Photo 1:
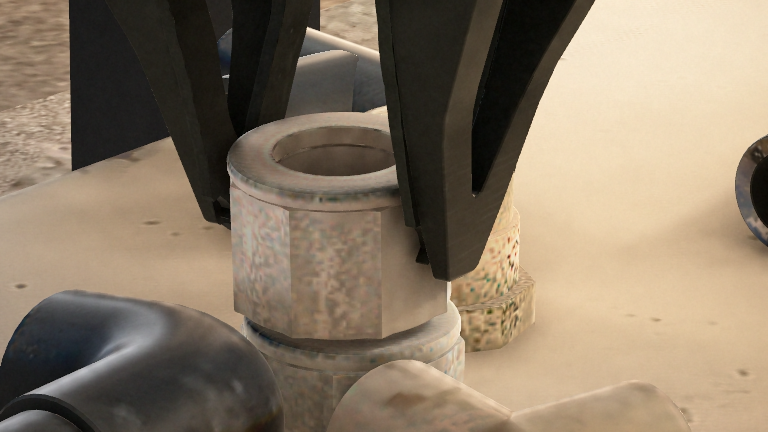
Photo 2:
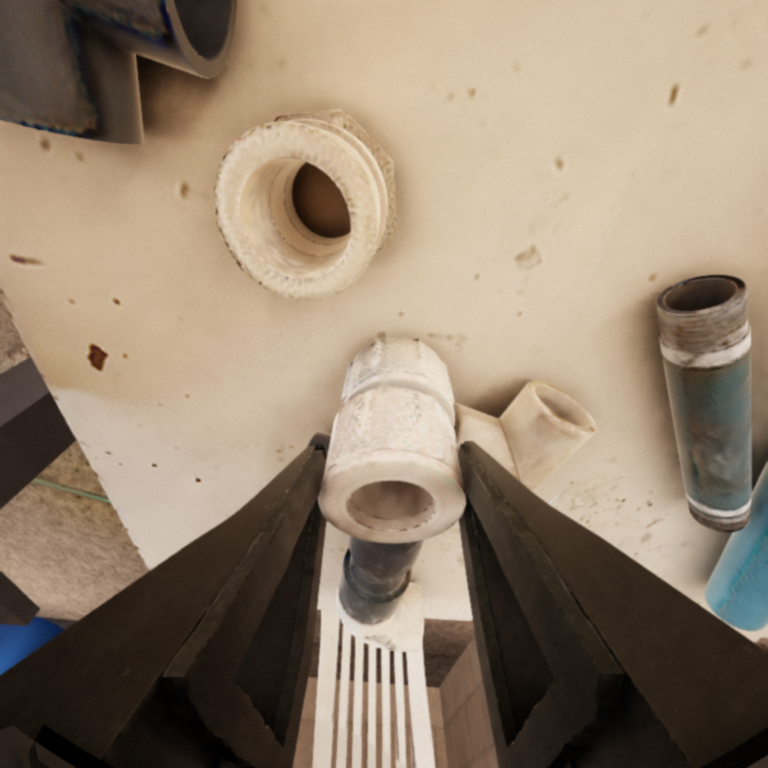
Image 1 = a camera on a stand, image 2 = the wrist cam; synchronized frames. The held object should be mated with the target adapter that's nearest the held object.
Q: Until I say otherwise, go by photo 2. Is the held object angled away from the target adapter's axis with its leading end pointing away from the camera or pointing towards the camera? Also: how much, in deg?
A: Towards, 3.4°
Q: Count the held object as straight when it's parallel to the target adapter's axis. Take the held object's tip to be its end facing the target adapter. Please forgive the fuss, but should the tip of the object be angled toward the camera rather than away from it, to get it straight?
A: No
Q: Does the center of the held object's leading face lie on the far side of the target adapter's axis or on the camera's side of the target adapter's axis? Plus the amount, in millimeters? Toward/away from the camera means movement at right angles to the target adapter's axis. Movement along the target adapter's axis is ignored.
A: Far side, 0.4 mm
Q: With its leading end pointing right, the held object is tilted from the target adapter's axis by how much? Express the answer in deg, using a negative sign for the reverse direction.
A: -0.1
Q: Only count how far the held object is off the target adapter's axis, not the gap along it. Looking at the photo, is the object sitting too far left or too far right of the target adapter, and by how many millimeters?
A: Too far left, 1.7 mm
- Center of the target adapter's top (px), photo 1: [352, 311]
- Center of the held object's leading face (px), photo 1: [342, 294]
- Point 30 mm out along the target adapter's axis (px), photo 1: [354, 148]
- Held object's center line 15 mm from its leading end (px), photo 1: [341, 214]
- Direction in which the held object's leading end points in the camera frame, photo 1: [0.01, 0.92, 0.39]
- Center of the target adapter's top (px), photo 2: [397, 425]
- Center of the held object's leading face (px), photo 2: [391, 432]
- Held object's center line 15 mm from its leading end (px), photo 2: [391, 470]
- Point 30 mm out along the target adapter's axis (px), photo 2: [398, 503]
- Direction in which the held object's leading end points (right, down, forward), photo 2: [0.02, -0.61, 0.79]
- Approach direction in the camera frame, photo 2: [0.02, -0.57, 0.82]
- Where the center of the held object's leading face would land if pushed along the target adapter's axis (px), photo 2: [391, 426]
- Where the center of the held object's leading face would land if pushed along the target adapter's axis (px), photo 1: [342, 310]
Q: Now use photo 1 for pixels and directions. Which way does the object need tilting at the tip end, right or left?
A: Left
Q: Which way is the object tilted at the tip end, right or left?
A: Right
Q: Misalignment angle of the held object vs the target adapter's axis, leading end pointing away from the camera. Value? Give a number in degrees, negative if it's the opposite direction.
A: 3.0
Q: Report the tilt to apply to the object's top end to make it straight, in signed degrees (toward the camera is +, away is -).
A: -3.0°
